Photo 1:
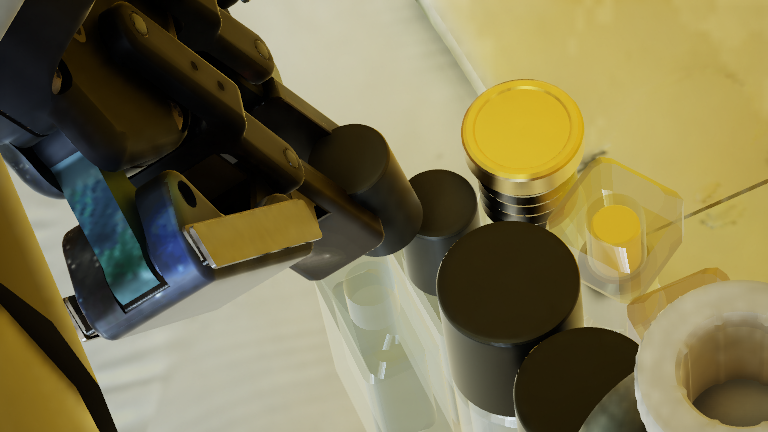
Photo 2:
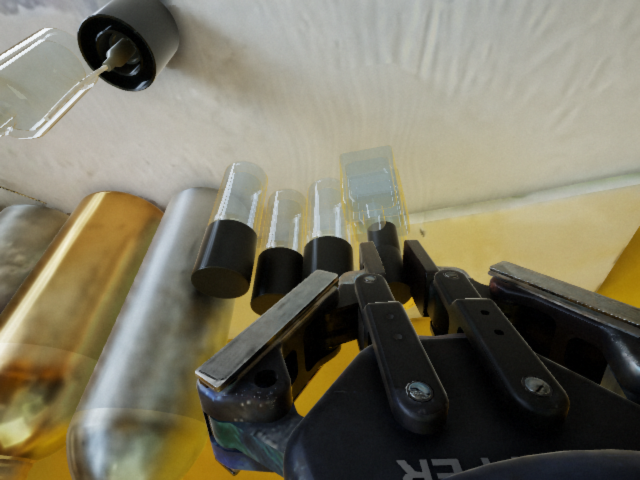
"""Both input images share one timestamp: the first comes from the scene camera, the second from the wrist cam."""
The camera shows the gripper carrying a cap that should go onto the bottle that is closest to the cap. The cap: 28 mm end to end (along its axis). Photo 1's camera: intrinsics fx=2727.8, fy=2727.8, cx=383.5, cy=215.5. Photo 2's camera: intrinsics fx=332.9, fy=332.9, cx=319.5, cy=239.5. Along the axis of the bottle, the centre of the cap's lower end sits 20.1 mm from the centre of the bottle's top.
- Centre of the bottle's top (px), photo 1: [369, 283]
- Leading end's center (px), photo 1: [382, 220]
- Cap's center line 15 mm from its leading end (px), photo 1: [363, 187]
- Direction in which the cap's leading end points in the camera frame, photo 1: [0.29, 0.50, 0.82]
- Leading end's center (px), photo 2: [383, 258]
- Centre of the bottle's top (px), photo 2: [374, 223]
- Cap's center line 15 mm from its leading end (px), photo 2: [388, 277]
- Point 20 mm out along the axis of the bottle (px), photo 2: [378, 251]
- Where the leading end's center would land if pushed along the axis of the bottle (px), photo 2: [379, 231]
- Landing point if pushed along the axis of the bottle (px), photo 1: [391, 264]

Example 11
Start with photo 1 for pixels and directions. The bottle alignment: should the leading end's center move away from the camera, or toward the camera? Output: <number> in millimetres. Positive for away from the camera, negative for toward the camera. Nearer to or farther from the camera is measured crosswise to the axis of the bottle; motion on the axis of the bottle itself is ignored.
-3.8

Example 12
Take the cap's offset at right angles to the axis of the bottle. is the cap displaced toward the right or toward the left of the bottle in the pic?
toward the right

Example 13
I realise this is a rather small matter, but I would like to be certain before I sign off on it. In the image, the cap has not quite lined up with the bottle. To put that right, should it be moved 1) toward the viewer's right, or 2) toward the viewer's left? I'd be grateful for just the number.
2

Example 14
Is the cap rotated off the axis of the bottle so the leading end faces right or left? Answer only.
Right

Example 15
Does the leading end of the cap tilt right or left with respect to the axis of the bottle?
Right
